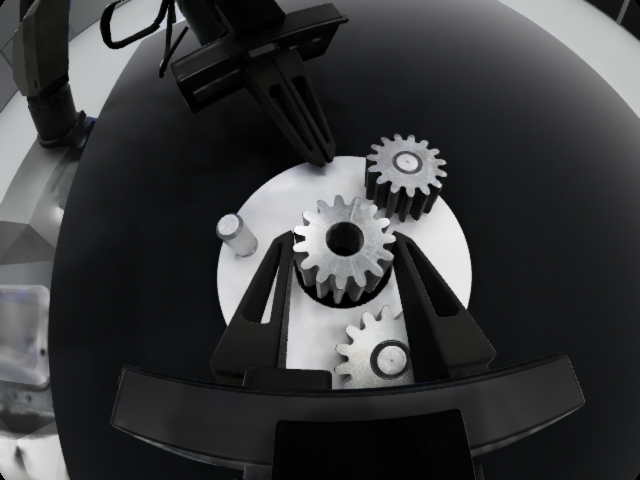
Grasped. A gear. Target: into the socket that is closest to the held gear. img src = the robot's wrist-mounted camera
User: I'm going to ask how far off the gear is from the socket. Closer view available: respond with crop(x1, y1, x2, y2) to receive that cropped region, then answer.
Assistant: crop(260, 150, 460, 350)
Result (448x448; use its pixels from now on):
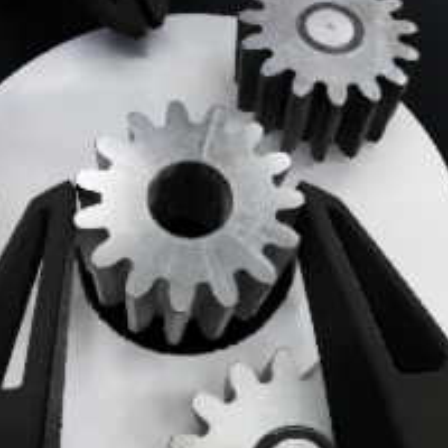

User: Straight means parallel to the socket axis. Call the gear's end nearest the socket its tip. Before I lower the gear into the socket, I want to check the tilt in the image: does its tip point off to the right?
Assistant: No

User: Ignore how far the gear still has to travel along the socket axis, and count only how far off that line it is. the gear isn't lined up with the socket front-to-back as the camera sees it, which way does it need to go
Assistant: back, away from the camera

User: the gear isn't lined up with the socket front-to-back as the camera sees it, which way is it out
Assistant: forward, toward the camera

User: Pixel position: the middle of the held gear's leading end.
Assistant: (182, 248)

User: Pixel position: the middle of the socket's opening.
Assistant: (186, 244)

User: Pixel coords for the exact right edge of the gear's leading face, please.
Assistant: (276, 243)

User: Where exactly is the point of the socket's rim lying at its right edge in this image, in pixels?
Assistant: (296, 234)

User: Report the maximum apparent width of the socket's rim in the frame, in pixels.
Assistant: 219

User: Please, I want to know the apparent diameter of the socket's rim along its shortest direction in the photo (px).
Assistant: 205

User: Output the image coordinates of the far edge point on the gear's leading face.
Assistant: (174, 163)

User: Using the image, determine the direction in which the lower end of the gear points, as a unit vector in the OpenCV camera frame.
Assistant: [0.02, 0.42, 0.91]

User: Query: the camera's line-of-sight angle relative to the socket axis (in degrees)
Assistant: 20

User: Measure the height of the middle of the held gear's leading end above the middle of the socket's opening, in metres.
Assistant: 0.0037

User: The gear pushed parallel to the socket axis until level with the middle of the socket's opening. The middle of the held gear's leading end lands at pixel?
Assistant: (182, 254)

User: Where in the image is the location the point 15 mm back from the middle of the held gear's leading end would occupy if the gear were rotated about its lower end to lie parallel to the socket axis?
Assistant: (179, 222)

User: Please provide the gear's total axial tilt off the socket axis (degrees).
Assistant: 5
